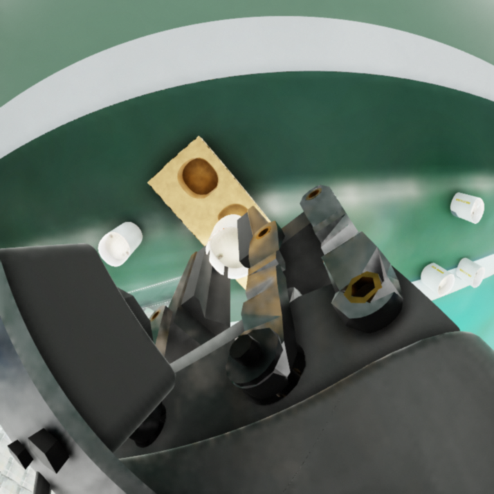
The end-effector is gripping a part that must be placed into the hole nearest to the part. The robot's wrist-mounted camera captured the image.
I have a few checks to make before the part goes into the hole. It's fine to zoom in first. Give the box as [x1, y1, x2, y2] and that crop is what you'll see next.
[180, 170, 280, 270]
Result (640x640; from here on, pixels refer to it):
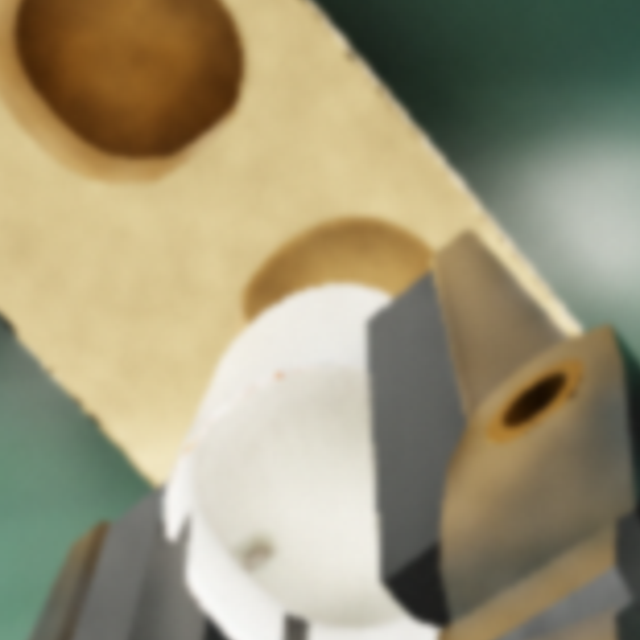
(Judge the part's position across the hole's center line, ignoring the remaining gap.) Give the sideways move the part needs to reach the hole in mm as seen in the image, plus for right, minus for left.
+2 mm
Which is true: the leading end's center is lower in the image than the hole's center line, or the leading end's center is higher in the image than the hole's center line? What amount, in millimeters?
lower, 1 mm
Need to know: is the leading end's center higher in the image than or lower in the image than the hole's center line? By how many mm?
lower, 1 mm
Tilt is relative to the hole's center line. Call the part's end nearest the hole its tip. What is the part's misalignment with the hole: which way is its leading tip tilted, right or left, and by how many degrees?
Right, 3 degrees
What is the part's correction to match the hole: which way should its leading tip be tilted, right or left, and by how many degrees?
Left, 3 degrees
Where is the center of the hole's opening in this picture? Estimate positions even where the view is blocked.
x=363, y=344
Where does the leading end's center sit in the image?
x=352, y=422
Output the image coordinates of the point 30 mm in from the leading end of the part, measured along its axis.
x=346, y=517
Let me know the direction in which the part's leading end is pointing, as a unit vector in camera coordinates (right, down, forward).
[-0.03, -0.32, 0.95]
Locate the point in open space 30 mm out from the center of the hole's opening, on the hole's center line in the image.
x=373, y=416
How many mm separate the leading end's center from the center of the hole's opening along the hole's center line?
Hard to tell from nearly end-on: roughly 20 to 41 mm. A side view would help.
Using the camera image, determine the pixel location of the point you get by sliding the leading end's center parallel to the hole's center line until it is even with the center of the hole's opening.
x=345, y=348
